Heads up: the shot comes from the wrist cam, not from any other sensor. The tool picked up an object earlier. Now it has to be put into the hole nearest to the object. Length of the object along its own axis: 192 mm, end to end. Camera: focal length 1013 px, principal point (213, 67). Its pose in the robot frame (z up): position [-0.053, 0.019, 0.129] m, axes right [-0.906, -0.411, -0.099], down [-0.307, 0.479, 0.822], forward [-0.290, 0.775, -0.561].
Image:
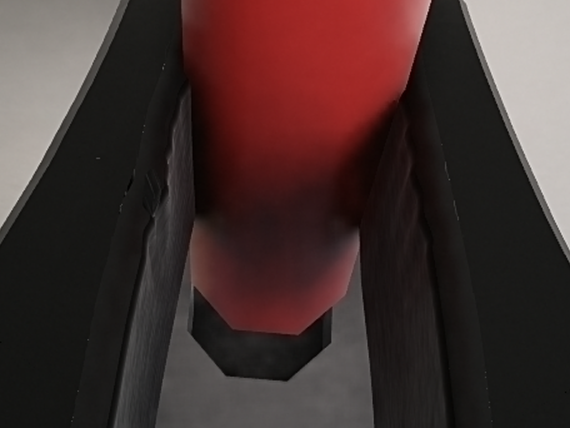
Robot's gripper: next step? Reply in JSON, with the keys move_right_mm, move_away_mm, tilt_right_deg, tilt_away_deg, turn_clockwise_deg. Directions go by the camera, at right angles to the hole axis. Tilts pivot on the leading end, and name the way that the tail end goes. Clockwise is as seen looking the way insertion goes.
{"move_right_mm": -0.4, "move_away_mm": 3.0, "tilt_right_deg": 0, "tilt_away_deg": 0, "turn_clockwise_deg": 0}
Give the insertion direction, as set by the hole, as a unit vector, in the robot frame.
[-0.41, 0.91, 0.00]
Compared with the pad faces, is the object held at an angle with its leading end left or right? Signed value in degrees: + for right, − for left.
0
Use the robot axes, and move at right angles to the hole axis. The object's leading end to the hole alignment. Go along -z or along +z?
-z
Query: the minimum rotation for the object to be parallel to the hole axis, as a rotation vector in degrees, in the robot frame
[0, 0, 0]
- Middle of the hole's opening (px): (260, 307)
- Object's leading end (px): (269, 262)
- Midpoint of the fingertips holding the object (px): (288, 63)
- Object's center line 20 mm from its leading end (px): (279, 182)
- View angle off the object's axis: 24°
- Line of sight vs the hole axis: 21°
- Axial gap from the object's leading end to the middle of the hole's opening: 23 mm
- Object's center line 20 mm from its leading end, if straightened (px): (279, 183)
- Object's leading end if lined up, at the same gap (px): (269, 238)
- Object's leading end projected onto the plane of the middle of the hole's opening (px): (260, 329)
